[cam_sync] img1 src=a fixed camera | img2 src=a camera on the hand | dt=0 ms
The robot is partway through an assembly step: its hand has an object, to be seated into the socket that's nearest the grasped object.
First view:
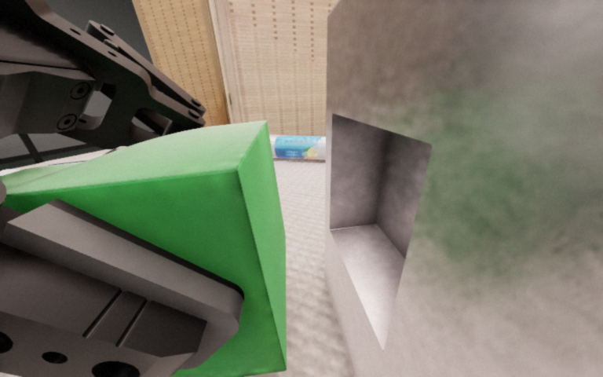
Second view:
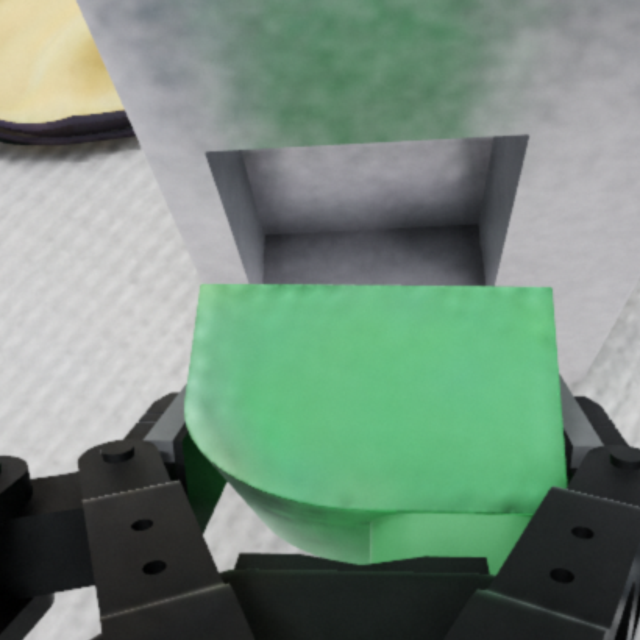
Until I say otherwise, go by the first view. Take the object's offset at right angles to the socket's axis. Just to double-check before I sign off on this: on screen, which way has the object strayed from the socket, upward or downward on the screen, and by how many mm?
Downward, 1.0 mm
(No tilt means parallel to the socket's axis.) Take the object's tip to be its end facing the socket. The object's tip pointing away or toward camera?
toward
